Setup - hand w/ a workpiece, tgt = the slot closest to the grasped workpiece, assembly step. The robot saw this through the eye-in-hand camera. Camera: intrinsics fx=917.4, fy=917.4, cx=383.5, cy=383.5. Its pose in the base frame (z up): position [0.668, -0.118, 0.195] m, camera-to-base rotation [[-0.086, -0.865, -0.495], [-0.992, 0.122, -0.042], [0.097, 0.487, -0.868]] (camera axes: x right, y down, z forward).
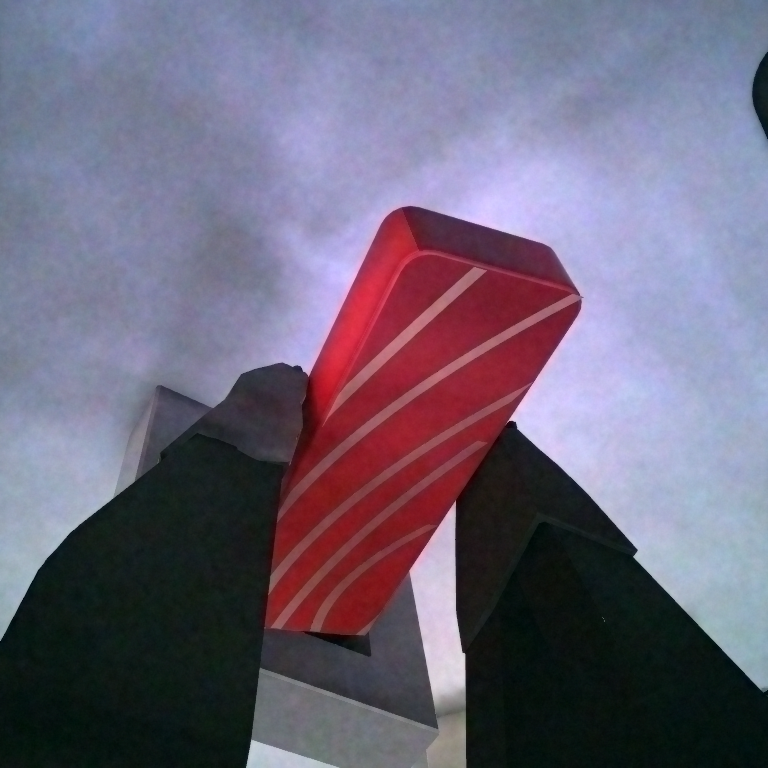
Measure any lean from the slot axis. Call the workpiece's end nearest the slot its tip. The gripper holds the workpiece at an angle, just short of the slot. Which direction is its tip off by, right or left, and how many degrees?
Right, 4 degrees
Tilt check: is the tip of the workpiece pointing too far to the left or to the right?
right
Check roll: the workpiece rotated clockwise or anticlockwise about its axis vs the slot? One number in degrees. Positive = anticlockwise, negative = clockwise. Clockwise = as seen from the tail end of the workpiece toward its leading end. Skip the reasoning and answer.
+10
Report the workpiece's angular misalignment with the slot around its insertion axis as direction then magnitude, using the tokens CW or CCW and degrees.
CCW 10
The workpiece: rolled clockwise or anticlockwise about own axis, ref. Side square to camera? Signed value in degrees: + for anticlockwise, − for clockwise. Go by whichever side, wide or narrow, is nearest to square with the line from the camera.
+31
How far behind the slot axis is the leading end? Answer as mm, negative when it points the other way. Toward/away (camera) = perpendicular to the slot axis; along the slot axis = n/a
-14.2
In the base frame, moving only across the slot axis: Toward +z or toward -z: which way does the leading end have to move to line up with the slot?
-z
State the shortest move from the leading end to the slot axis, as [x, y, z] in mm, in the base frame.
[-4.7, -6.4, -11.9]
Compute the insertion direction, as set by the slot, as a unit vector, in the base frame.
[-0.81, 0.59, 0.00]
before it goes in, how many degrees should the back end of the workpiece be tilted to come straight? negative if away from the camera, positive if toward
-12°
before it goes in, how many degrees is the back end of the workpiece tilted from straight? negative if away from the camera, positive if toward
+12°
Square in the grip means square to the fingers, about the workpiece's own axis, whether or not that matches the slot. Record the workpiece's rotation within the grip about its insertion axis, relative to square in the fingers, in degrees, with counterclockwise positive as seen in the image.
+11°
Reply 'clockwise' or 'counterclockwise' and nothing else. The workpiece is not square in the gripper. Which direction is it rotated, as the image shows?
counterclockwise
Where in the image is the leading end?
(291, 605)
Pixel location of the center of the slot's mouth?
(304, 609)
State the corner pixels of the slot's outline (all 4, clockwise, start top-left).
(238, 561), (366, 610), (371, 657), (236, 608)
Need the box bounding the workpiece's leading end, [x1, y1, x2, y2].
[218, 573, 363, 638]
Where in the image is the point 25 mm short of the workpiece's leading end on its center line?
(346, 509)
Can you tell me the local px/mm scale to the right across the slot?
5.3
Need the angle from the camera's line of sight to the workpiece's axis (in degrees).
42 deg
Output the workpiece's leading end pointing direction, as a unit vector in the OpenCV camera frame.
[-0.40, 0.73, 0.55]
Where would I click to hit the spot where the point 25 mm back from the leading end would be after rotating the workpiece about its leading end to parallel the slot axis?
(366, 500)
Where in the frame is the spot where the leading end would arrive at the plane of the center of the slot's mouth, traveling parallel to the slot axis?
(266, 642)
